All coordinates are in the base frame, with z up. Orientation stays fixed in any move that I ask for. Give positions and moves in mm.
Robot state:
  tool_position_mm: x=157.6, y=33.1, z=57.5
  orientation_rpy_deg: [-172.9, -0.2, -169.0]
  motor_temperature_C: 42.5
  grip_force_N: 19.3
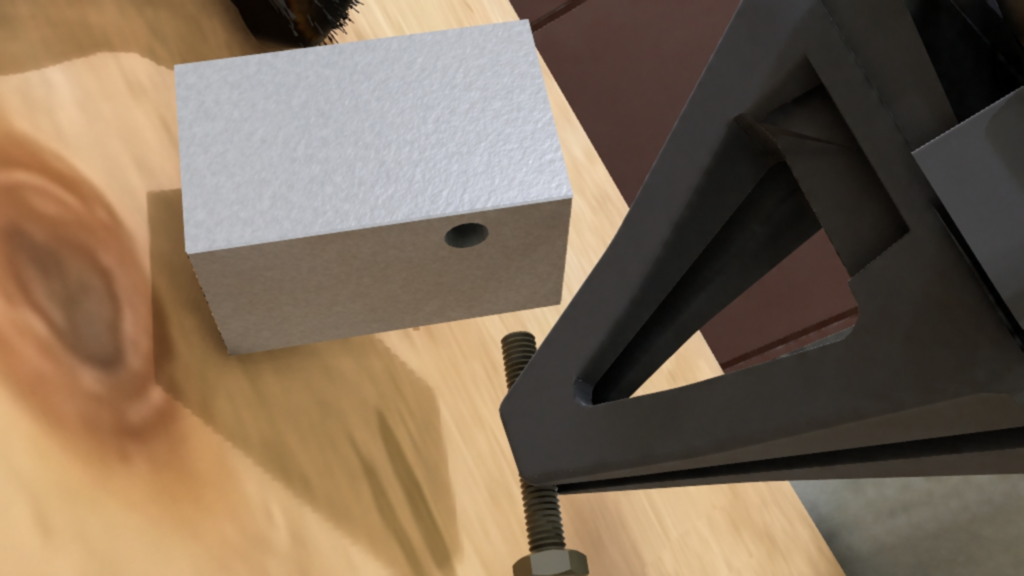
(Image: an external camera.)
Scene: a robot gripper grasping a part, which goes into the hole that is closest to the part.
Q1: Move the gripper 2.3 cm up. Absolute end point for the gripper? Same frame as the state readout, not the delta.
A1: x=157.6, y=33.1, z=80.5
